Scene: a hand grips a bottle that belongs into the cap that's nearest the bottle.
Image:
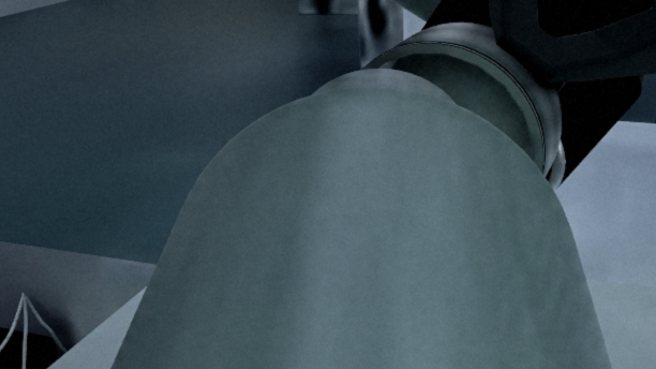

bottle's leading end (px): (379, 154)
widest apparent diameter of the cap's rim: 200 px
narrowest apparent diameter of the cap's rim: 181 px
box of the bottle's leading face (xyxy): [289, 68, 472, 230]
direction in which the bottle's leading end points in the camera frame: [0.09, -0.51, 0.85]
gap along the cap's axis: 0.010 m
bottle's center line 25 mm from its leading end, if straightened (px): (337, 192)
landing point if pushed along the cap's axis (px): (393, 140)

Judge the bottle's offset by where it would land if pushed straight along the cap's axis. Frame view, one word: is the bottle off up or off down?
up

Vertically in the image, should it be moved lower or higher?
Lower

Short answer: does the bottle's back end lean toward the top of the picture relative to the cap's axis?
no

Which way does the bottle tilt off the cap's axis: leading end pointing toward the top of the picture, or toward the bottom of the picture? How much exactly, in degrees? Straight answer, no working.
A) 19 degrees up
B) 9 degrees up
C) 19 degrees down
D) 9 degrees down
B

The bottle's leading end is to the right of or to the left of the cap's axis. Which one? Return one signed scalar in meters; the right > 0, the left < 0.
-0.010

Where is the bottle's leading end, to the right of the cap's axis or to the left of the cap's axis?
left

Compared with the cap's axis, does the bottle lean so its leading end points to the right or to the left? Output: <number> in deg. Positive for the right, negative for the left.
-18

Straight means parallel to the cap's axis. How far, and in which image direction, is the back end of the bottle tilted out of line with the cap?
18° to the right
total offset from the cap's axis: 0.010 m
